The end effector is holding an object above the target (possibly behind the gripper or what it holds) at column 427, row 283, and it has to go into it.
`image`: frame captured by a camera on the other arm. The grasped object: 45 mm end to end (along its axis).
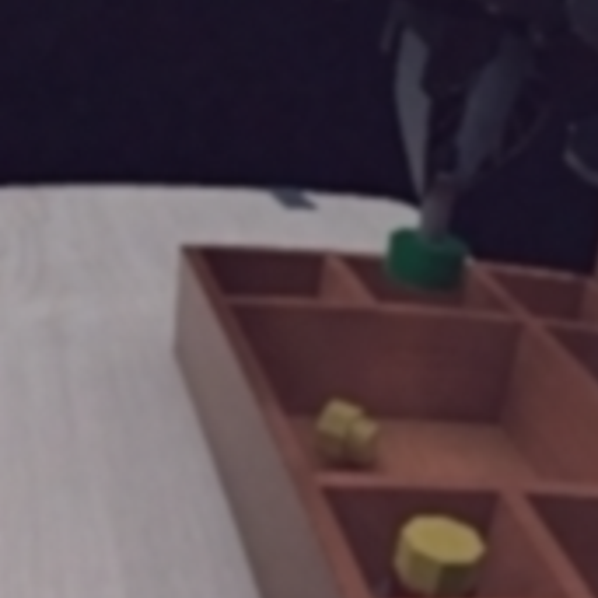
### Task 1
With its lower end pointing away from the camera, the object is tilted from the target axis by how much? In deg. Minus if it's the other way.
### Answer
-1
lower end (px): (422,278)
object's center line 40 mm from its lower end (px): (439,186)
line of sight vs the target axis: 72°
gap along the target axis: 3.3 mm
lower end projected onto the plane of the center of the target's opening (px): (421,286)
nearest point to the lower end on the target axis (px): (428,276)
